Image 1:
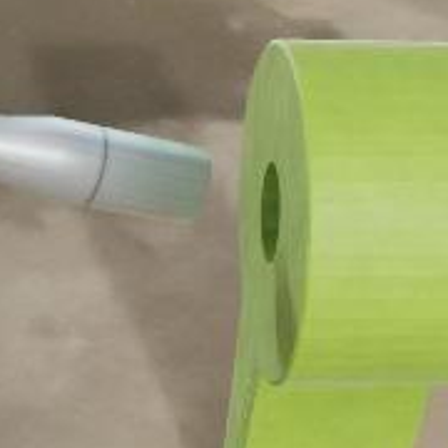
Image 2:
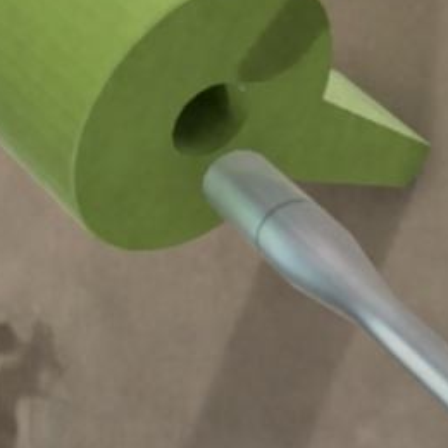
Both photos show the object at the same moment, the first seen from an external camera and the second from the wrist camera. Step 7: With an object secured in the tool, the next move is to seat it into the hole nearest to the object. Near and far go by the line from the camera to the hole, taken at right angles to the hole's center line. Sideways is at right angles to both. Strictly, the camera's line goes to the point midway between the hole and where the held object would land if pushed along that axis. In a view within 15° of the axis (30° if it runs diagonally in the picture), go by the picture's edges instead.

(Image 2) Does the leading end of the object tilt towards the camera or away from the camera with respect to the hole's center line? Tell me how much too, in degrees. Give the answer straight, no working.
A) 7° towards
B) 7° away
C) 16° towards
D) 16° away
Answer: D
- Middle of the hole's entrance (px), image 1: (270, 212)
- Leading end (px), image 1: (195, 186)
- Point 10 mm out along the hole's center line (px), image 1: (217, 212)
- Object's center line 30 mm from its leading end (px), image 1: (43, 160)
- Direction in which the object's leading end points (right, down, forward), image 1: [0.90, 0.15, 0.40]
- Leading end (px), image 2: (237, 181)
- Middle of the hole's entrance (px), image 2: (212, 120)
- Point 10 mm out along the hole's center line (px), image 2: (244, 149)
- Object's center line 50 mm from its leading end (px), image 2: (387, 316)
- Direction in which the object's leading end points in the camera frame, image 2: [-0.58, -0.50, 0.65]
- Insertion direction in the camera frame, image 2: [-0.69, -0.60, 0.41]
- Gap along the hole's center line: 14 mm
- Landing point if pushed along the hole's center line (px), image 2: (192, 141)
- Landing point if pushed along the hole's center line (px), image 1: (267, 186)
